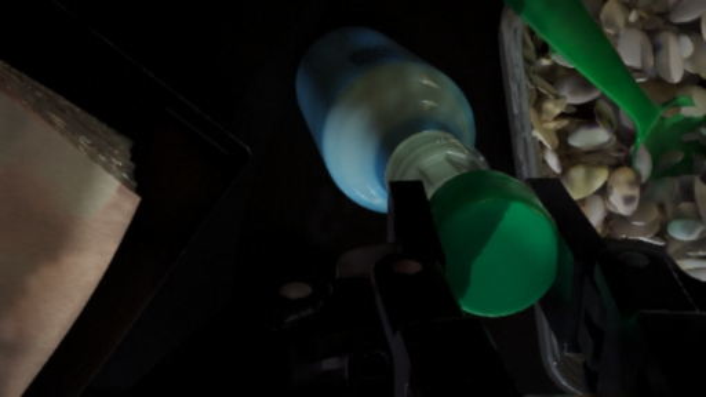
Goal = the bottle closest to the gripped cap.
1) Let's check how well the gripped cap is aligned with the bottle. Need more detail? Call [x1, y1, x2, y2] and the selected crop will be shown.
[370, 90, 600, 320]
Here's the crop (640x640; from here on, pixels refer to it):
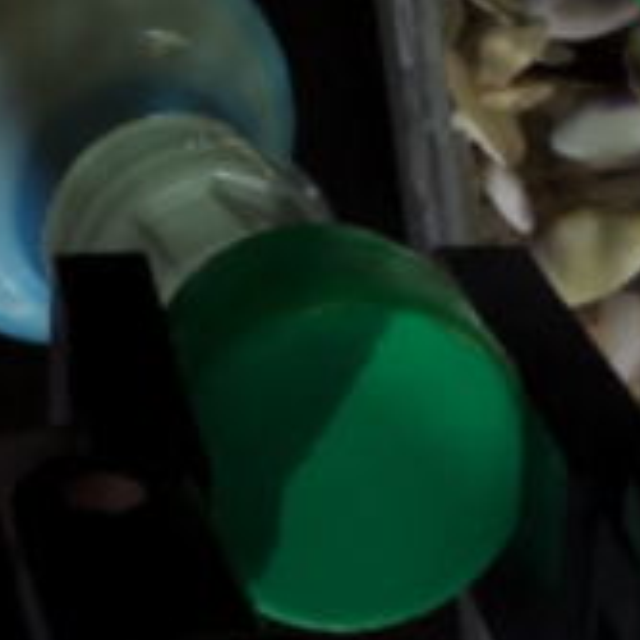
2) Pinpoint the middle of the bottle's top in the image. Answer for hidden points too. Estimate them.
(259, 345)
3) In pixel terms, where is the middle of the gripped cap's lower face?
(305, 381)
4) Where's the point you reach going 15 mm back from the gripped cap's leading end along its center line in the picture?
(346, 451)
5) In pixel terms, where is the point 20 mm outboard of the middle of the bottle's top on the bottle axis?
(339, 439)
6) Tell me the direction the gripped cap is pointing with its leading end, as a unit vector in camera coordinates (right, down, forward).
[-0.03, -0.29, 0.96]
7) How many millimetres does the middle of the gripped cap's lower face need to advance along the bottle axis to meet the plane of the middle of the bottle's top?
13 mm
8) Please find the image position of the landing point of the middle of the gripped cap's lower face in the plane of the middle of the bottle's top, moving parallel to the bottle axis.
(257, 325)
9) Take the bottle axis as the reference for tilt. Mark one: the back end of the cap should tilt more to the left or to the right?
right
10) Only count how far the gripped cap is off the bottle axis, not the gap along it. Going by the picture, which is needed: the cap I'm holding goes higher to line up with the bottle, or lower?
lower
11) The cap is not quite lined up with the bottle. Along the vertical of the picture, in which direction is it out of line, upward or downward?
Upward
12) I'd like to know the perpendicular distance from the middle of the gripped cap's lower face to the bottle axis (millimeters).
2 mm
